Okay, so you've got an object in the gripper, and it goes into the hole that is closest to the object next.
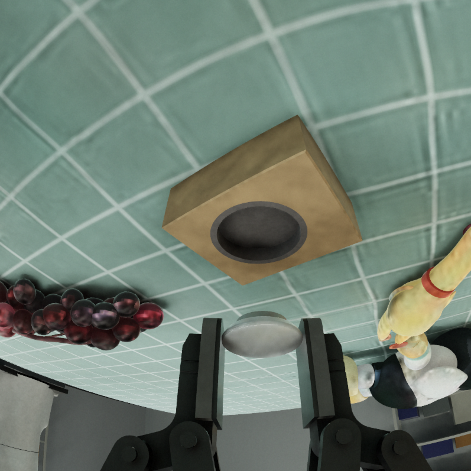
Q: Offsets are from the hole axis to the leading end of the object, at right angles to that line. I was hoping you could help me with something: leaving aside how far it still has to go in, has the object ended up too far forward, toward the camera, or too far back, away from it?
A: back

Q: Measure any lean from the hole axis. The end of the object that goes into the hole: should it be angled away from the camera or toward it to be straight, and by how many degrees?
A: Toward the camera, 5°

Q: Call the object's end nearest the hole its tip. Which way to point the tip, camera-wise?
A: Toward the camera.
